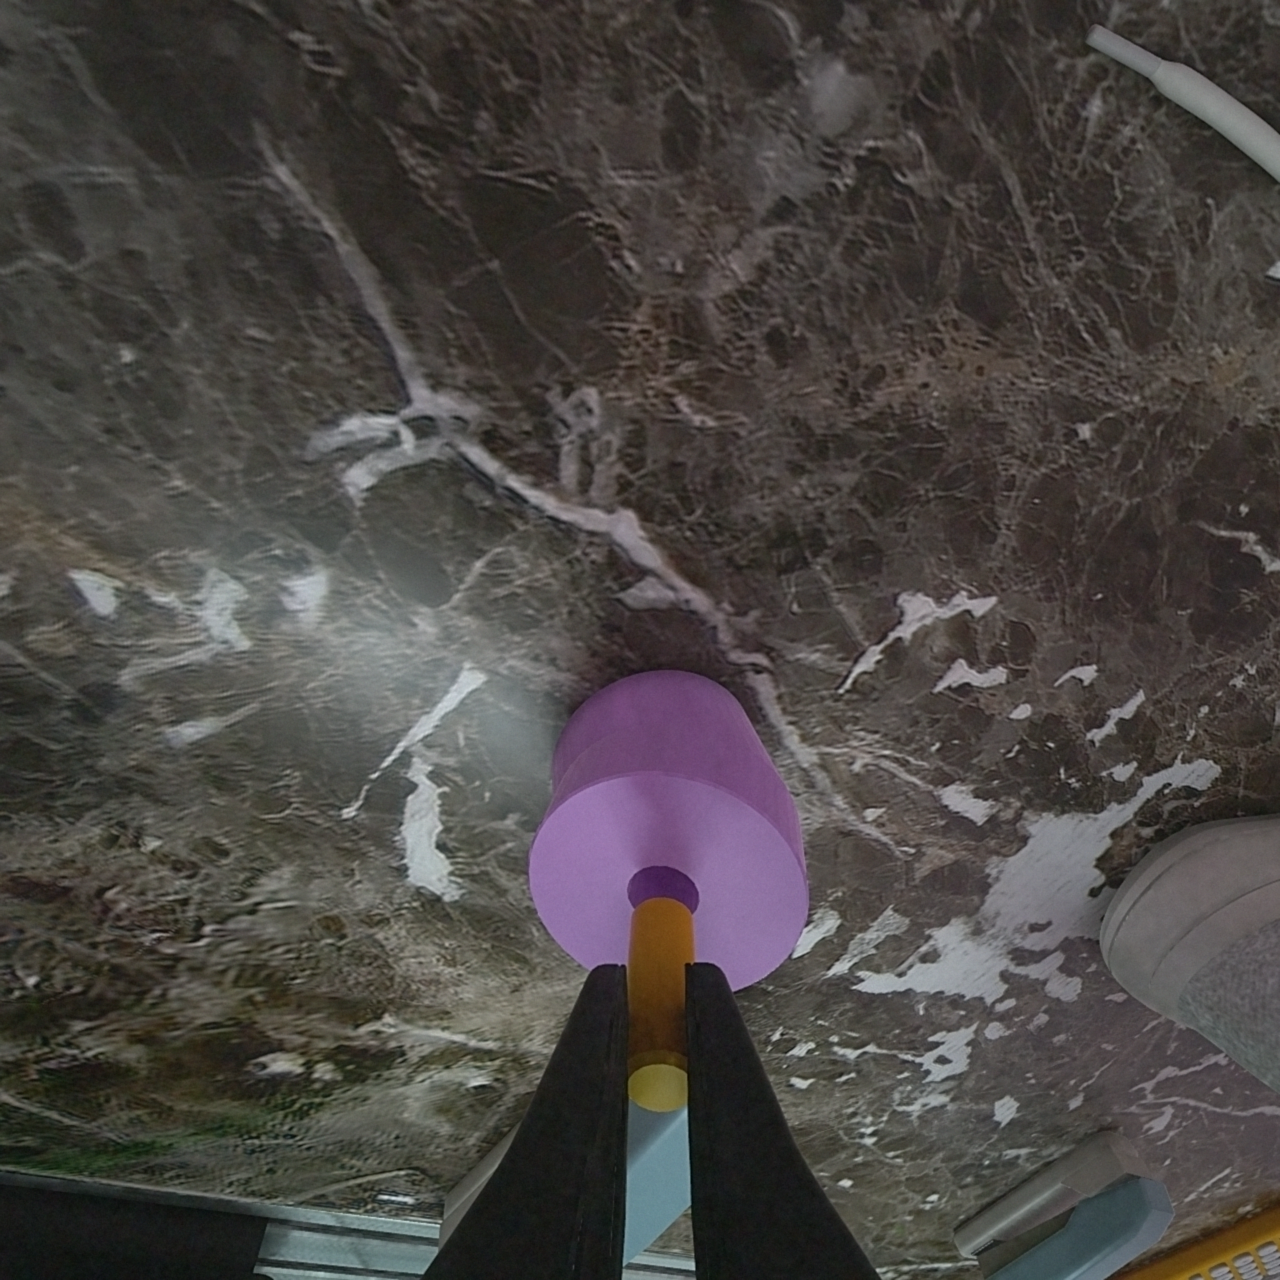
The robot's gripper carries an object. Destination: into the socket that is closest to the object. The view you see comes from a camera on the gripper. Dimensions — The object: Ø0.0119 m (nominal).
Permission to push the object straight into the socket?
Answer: Not yet. Tilt the object's rear end 6.7° left and 2.1° farther from the camera, pivoting on its leading end. Move the object 2 mm farther from the camera. Then push it straight in.
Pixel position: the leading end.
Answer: [661, 918]
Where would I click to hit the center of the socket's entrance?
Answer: [662, 895]
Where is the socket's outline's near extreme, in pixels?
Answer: [667, 866]
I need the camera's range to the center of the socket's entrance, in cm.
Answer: 13.7 cm
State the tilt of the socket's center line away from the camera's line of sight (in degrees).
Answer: 43.4°
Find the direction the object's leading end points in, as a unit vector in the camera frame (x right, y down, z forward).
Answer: [0.04, -0.33, 0.94]
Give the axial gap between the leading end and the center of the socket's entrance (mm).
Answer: 8 mm
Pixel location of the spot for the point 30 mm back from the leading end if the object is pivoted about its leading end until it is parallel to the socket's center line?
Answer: [636, 1075]
